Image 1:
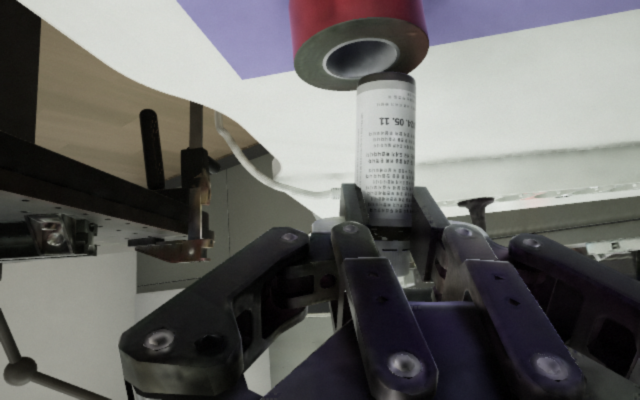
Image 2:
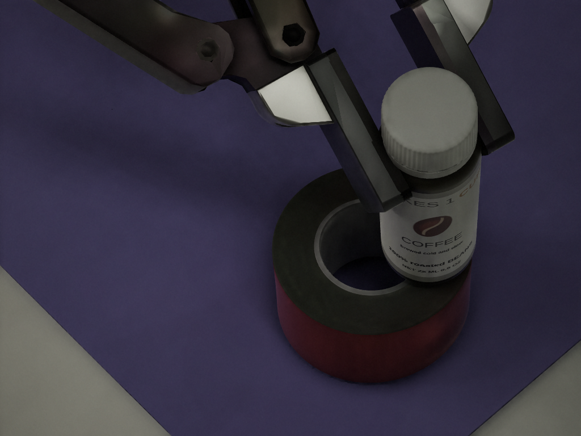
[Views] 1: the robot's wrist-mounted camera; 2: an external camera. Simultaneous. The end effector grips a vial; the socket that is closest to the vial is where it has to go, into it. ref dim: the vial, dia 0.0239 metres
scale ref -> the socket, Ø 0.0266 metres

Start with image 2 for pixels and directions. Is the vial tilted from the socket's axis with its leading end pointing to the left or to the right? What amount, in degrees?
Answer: Right, 0.7°
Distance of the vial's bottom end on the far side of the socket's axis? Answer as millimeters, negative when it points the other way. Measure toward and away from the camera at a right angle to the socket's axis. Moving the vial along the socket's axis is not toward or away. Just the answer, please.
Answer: -2.2
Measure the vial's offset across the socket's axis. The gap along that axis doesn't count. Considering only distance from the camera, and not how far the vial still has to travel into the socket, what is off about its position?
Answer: It is too close to the camera
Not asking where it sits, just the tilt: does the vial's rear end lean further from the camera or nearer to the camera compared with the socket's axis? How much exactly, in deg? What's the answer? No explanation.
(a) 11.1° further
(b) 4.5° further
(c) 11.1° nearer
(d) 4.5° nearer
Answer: c
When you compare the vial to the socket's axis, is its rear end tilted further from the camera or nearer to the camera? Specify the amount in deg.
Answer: Nearer, 11.1°
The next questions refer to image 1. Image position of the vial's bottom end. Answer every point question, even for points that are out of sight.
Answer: (386,80)
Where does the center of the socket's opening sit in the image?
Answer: (361,60)
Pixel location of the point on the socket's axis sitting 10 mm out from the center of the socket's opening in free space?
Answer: (363,84)
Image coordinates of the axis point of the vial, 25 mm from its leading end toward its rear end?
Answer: (384,141)
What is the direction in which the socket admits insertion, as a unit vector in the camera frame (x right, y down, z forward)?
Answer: [-0.09, -0.98, 0.19]
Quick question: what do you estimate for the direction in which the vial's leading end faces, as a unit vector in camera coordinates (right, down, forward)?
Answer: [0.03, -1.00, 0.04]
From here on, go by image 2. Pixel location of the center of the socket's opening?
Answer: (372,245)
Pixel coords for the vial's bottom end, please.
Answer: (428,243)
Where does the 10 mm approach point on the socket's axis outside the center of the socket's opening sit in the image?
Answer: (371,223)
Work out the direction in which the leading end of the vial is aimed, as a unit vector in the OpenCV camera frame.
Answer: [0.06, 0.39, 0.92]
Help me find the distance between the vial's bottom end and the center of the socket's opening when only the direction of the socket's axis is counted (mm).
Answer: 4.2 mm
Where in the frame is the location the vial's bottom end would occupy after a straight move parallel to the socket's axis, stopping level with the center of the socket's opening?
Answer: (428,252)
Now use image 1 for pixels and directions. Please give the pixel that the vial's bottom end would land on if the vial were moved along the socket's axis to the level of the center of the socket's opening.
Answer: (385,70)
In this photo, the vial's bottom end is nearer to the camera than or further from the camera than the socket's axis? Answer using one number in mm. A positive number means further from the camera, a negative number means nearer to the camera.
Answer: 11.4
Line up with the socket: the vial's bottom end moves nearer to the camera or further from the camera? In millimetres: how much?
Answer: Nearer, 11.4 mm
